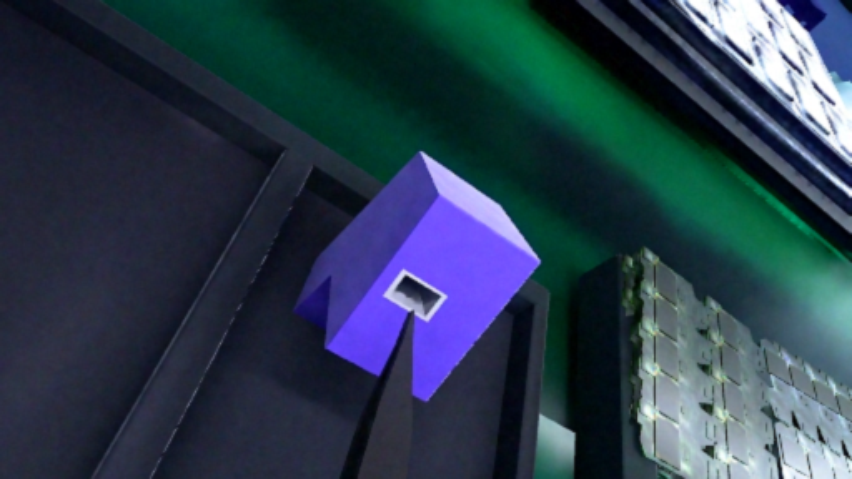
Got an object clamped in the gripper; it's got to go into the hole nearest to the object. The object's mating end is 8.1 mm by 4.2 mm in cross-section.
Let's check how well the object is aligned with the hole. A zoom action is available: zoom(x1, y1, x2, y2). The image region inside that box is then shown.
zoom(330, 210, 520, 400)
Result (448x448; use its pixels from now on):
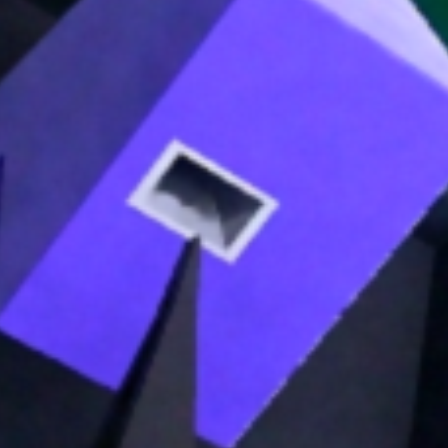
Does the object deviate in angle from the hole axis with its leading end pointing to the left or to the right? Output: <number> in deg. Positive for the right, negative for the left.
13
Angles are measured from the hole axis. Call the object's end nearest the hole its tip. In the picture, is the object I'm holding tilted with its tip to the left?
No
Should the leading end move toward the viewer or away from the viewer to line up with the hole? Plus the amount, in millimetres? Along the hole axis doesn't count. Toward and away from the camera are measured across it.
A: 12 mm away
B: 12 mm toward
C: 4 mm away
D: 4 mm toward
C
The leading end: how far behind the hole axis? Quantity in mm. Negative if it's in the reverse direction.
-4
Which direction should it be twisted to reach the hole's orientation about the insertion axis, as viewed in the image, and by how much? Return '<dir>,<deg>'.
counterclockwise,13
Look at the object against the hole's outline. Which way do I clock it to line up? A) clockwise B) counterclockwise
B
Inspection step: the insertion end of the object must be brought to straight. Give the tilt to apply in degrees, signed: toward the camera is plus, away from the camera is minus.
-2°
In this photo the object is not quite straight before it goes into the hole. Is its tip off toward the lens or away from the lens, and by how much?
Toward the lens, 2°
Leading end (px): (193, 240)
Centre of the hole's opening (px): (203, 202)
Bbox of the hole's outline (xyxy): [141, 151, 264, 251]
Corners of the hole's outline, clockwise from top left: (179, 151), (264, 202), (226, 251), (141, 202)
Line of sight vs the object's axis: 33 degrees
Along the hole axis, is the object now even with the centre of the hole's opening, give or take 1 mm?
No
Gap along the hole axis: 15 mm
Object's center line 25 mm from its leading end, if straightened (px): (221, 399)
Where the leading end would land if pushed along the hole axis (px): (180, 171)
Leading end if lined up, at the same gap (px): (218, 274)
